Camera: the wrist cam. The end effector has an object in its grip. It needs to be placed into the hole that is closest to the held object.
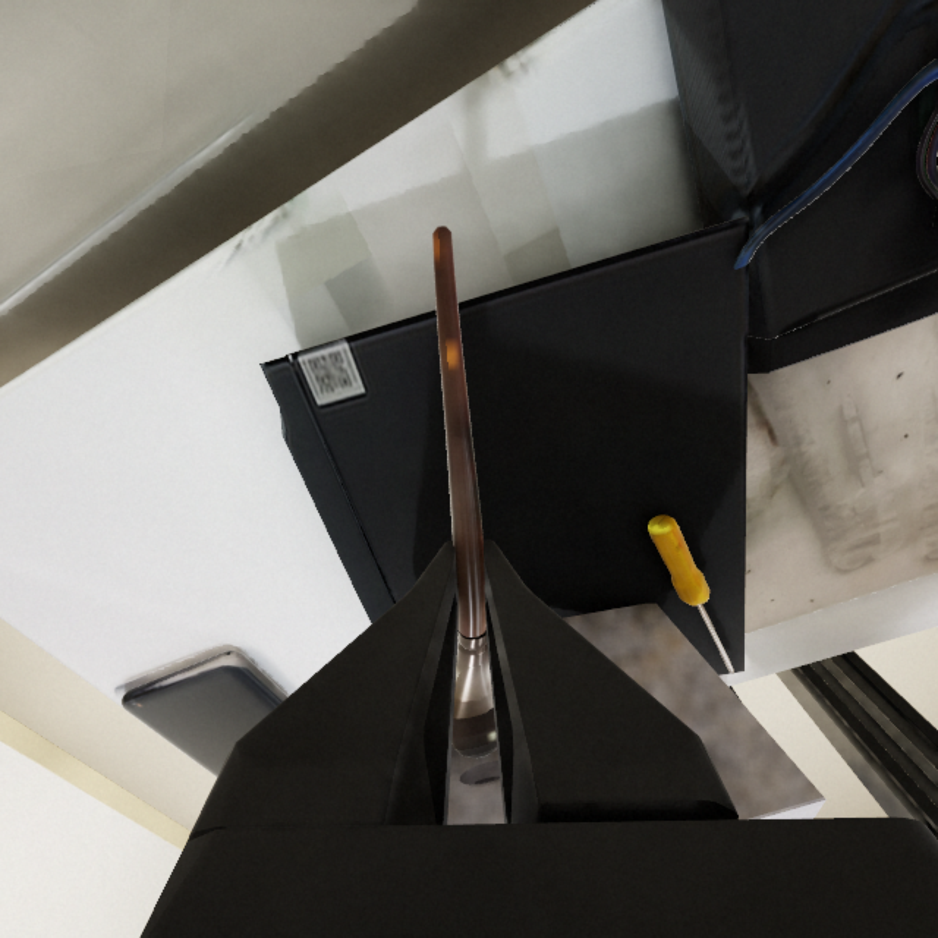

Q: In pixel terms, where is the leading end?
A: [482, 755]
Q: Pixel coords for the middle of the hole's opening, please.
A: [487, 772]
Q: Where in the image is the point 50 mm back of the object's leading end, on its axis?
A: [476, 669]
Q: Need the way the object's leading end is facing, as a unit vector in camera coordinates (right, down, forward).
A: [0.05, 0.90, 0.43]
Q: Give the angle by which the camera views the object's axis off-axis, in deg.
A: 28 degrees
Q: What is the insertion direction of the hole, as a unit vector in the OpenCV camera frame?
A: [0.03, 0.91, 0.42]
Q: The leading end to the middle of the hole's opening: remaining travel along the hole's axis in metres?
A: 0.0044 m
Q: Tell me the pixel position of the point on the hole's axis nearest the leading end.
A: [487, 765]
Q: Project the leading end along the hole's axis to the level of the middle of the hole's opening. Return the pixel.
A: [482, 762]
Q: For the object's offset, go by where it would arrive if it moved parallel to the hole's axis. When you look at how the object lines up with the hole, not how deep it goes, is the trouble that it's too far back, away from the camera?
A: Yes
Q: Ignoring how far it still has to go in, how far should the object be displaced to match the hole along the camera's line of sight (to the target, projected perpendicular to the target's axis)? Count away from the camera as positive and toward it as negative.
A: -3.5 mm
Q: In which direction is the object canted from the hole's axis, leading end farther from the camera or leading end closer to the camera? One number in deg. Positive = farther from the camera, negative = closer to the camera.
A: +1
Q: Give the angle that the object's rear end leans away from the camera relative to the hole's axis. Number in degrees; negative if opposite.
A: -1
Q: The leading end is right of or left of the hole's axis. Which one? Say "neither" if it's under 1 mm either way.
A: Left
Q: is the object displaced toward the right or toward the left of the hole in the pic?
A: toward the left
